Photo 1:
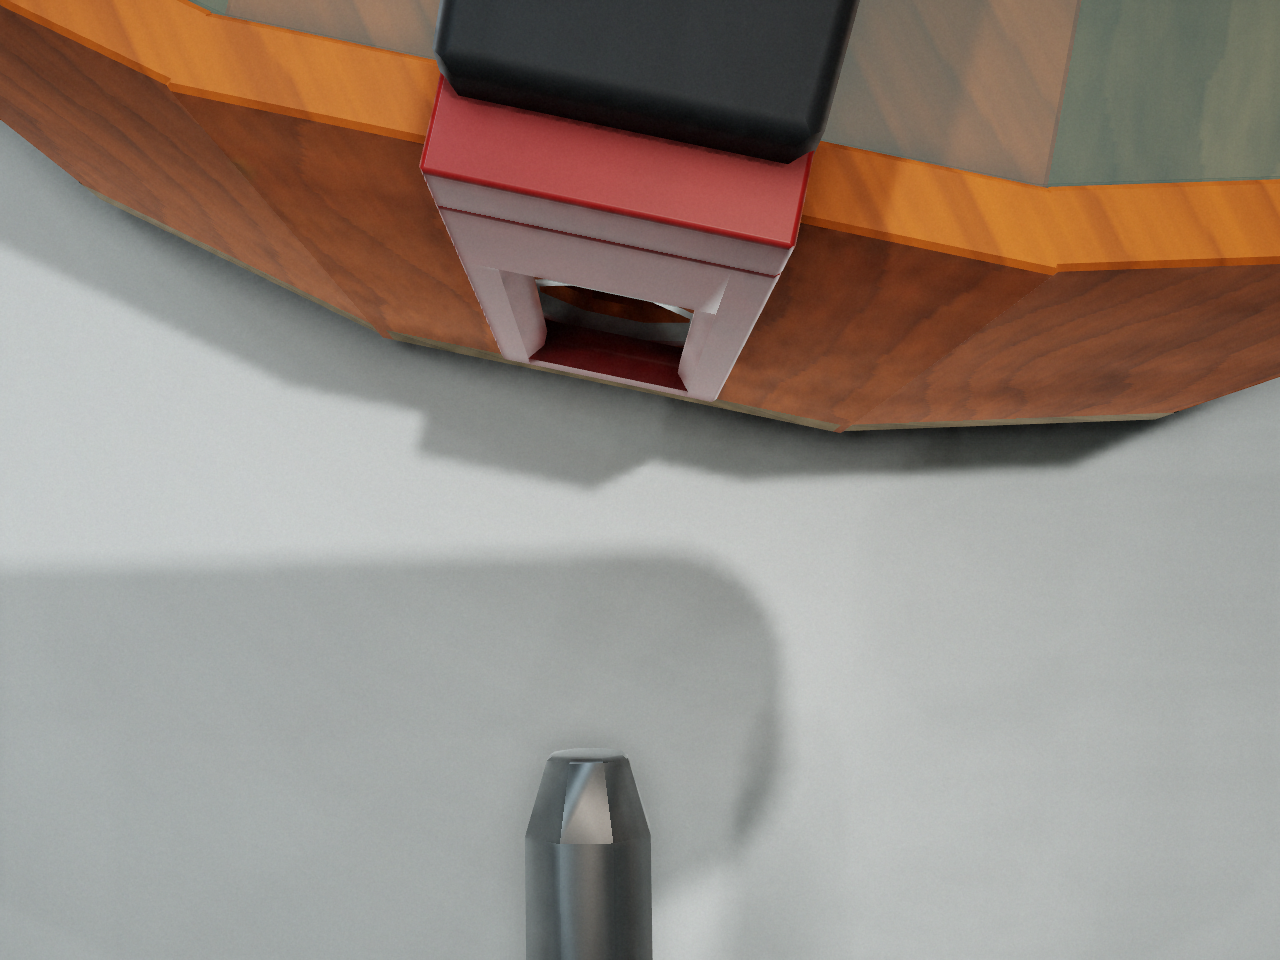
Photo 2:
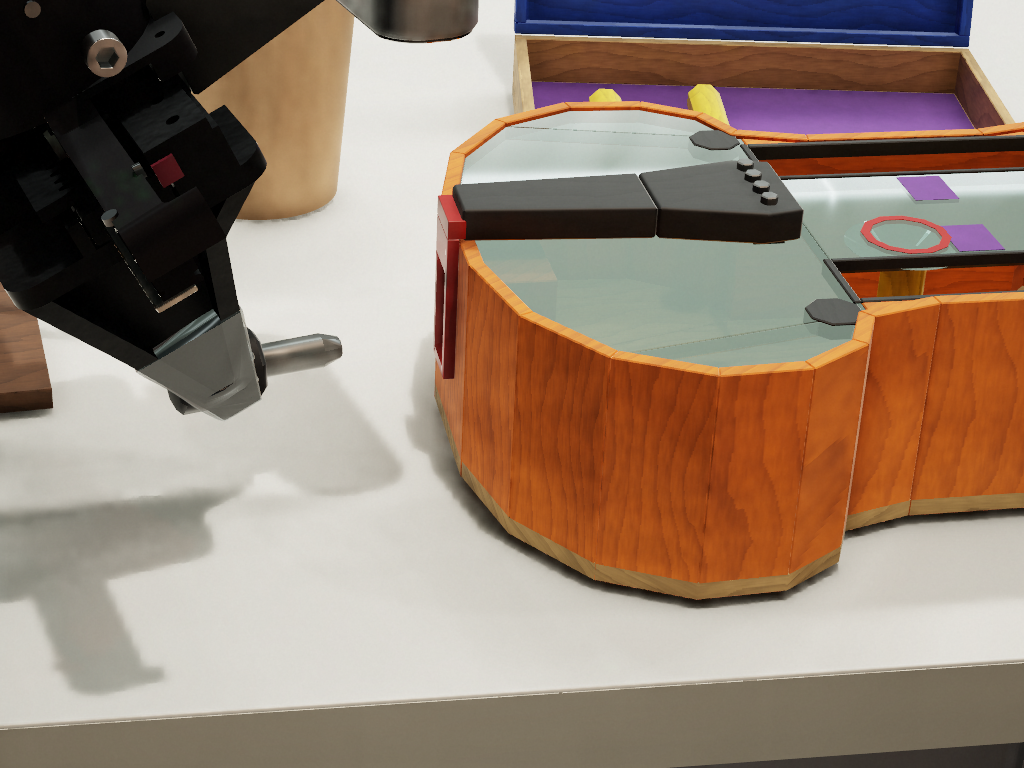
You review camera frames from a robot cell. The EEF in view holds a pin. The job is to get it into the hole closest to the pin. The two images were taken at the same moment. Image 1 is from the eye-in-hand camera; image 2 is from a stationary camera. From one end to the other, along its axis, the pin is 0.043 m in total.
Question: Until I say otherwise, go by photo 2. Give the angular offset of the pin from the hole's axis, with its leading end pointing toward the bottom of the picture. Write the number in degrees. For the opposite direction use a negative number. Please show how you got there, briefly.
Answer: Leading end at (339, 346)
20 mm back along its center line: (262, 361)
If it were straight, that would be at (258, 351)
The difference has a component of 10.1 px toward the bottom of the picture
At about 4.08 px/mm, that's 10.1 / 4.08 = 2.5 mm
Its rear end leans asin(2.5 / 20) = 7° that way, so its leading end points toward the top of the picture
Answer: -7

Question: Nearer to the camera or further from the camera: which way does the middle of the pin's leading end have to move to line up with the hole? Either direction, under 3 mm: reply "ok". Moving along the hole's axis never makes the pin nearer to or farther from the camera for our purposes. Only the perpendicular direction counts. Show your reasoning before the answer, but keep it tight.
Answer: Photo 2: leading end at (339, 346), hole at (439, 309)
Photo 1: leading end at (587, 752), hole at (606, 337)
Let g be the gap along the axis, d the offset away from photo 2's camera, and s the offset downward in photo 2
s ≈ 7.9 mm
In photo 2 it looks 25.4 mm out along the axis: 0.99 g + 0.16 d = 25.4
In photo 1 it looks 4.2 mm across the axis (right is positive): -0.86 d + 0.5 s = 4.2
Solving: g = 25.7 mm, d = -0.3 mm
Answer: ok

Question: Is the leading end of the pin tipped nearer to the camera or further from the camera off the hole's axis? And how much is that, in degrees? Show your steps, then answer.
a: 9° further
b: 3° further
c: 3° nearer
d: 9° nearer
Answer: If it were straight, the pin would be seen about 83° from end-on
It's seen about 74° from end-on
Its rear end leans 83 - 74 = 9° nearer to the camera, so its leading end points further from the camera
Answer: a
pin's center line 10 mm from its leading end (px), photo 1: (589, 909)
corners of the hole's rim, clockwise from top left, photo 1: (509, 274), (700, 312), (678, 384), (536, 356)
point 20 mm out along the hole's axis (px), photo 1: (540, 658)
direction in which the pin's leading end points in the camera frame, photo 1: [-0.02, -1.00, 0.06]
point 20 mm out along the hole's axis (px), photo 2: (360, 313)
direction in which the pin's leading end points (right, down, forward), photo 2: [0.92, -0.19, 0.35]
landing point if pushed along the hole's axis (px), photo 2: (441, 340)
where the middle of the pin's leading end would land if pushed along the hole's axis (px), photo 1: (664, 368)

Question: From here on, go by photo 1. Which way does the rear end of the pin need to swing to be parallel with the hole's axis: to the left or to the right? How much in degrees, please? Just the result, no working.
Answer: left, 12°
